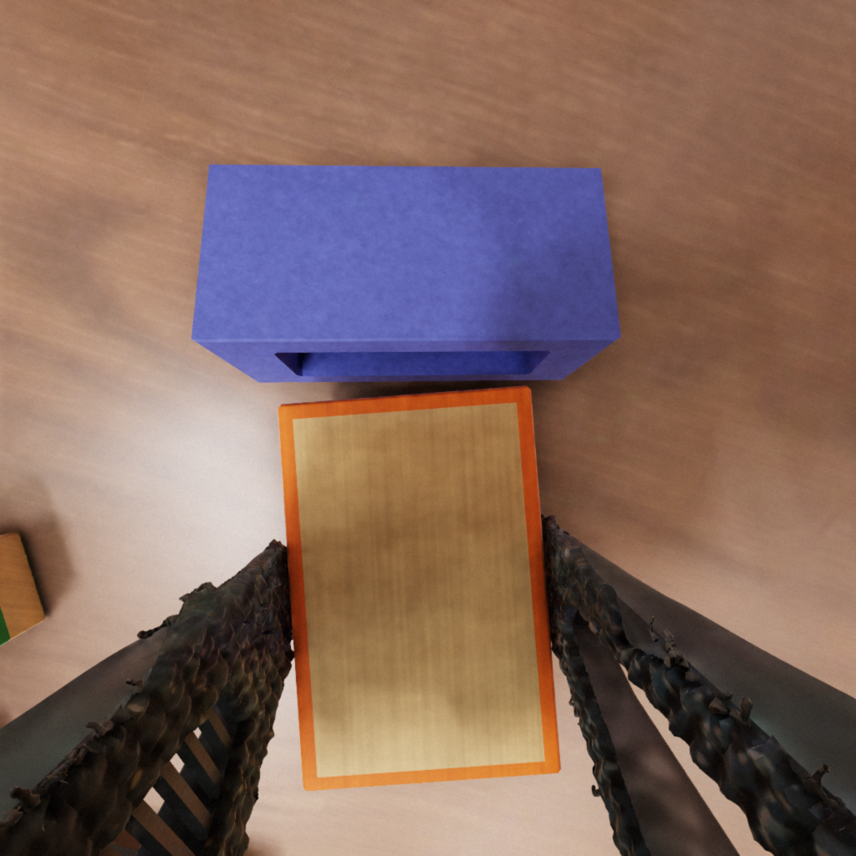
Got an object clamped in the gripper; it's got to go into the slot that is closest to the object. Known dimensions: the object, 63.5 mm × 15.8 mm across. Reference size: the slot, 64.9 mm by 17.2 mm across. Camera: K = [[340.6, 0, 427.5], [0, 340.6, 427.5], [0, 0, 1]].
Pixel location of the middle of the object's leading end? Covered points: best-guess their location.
(405, 397)
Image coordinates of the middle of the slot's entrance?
(414, 364)
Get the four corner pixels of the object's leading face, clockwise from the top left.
(275, 404), (531, 384), (515, 392), (299, 408)
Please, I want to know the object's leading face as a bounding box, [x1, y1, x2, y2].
[275, 384, 531, 408]
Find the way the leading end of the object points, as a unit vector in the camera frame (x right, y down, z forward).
[-0.07, -1.00, 0.01]
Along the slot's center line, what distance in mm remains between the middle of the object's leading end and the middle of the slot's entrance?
7 mm
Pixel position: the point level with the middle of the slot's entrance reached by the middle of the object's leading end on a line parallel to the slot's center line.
(405, 372)
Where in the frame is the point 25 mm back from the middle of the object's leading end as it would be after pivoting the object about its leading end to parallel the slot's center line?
(406, 491)
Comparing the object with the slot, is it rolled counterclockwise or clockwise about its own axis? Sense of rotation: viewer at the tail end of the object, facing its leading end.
counterclockwise
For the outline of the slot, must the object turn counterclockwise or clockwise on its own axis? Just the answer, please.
clockwise
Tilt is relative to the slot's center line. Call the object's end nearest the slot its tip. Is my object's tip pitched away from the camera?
No.
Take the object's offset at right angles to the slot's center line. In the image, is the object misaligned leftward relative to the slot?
Yes
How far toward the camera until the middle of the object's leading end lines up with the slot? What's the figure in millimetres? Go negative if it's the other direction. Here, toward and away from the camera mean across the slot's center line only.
6
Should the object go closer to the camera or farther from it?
Closer
